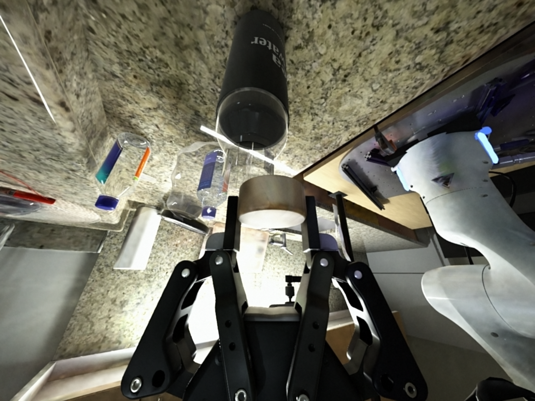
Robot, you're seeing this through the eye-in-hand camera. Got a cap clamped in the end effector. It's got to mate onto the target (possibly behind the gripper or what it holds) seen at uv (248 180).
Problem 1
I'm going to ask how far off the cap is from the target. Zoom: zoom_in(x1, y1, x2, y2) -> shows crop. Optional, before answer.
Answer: zoom_in(160, 120, 340, 300)
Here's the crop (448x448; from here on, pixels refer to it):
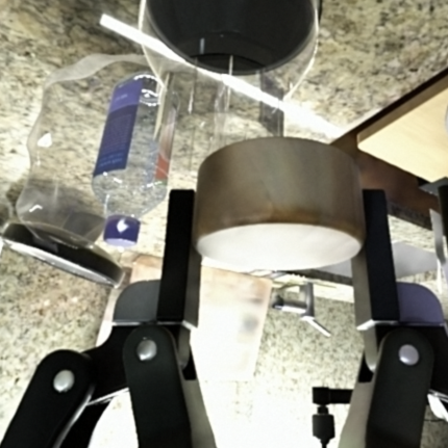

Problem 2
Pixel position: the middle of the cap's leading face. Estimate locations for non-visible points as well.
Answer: [278, 178]

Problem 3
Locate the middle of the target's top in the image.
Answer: [220, 150]

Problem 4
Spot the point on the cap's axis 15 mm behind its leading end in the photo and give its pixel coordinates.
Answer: [278, 224]

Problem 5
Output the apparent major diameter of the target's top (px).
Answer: 132

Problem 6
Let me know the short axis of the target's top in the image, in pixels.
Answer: 70

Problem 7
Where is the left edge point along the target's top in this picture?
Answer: [154, 146]

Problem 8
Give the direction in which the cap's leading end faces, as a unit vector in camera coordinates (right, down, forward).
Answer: [0.01, -0.92, 0.40]

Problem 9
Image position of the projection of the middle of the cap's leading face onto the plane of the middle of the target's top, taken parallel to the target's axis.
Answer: [278, 145]

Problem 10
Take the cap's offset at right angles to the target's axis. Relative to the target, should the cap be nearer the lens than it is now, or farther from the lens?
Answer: Farther

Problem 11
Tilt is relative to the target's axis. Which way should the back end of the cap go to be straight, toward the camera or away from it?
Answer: Toward the camera, by 2°.

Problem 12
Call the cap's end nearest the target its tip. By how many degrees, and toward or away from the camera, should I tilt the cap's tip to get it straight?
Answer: 2 degrees, away from the camera.

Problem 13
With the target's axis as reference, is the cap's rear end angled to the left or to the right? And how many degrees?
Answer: 1° right

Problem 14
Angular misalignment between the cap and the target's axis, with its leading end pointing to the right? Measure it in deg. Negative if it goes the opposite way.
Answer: -1

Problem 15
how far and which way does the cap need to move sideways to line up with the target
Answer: 18.7 mm left

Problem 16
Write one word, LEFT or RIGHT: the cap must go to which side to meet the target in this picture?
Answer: LEFT
